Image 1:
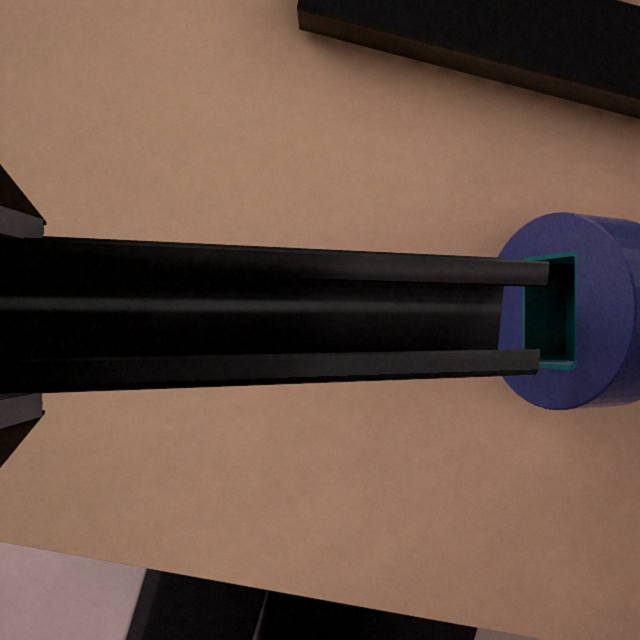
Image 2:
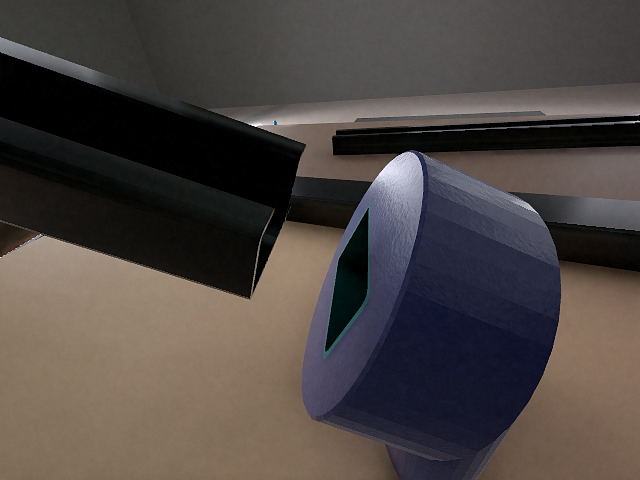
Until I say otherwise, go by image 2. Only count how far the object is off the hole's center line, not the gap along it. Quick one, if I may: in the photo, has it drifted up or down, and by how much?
Up, 7.0 mm
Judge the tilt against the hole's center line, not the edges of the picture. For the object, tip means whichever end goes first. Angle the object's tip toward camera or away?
away
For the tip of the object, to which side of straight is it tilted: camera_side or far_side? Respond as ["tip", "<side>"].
["tip", "camera_side"]
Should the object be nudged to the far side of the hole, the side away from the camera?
Yes
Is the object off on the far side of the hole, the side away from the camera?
No
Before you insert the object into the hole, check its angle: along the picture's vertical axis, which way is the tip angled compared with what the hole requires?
Up
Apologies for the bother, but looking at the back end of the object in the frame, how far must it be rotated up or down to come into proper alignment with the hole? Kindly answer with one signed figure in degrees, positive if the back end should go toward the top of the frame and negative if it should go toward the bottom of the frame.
+4°
